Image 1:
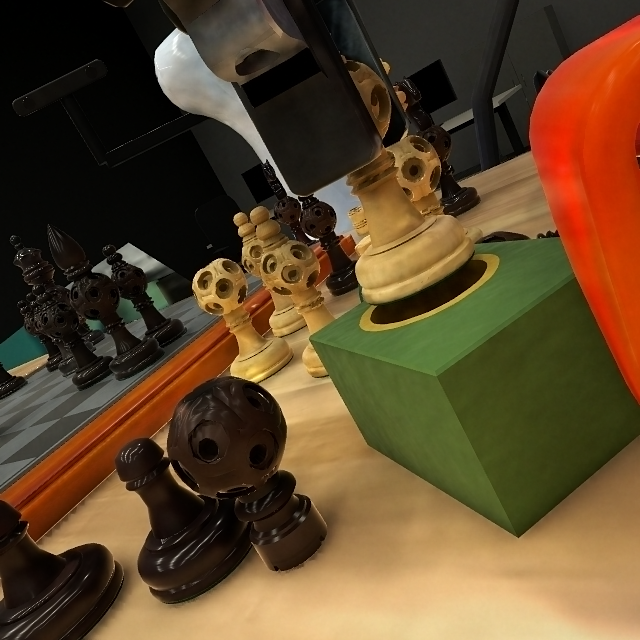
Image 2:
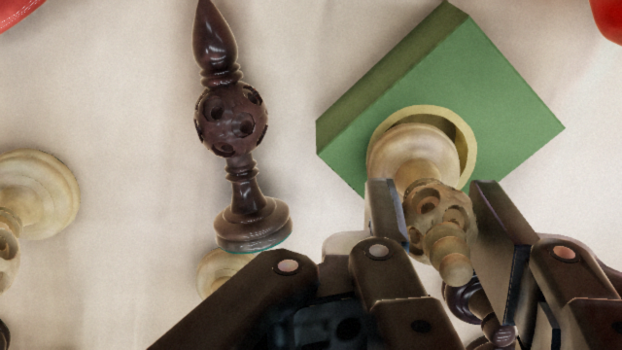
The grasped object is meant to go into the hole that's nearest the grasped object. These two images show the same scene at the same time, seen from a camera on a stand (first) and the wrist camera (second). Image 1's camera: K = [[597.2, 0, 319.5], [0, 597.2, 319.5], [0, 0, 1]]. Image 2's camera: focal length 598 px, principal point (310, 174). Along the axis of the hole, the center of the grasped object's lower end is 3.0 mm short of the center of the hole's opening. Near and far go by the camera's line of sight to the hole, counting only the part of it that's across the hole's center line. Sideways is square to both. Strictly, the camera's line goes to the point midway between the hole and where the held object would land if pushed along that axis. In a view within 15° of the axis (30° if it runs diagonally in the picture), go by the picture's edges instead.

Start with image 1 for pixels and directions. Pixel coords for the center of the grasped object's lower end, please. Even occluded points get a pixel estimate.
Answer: (420, 276)

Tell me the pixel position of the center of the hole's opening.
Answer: (427, 290)

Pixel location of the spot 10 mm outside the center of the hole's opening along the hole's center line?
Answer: (409, 254)

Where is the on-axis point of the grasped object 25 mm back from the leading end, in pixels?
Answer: (374, 183)

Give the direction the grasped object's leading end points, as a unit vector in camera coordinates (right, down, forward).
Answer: [0.47, 0.85, 0.23]

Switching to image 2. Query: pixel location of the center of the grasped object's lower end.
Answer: (411, 164)

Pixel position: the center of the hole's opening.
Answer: (421, 157)

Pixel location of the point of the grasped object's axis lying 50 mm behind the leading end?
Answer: (442, 242)

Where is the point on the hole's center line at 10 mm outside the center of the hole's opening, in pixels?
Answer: (426, 169)

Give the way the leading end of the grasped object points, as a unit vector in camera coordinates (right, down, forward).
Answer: [0.00, -0.40, 0.91]

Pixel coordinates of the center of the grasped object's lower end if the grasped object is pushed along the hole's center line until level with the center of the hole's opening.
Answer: (410, 160)

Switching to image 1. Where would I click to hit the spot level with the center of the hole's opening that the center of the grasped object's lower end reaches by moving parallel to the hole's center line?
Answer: (425, 287)
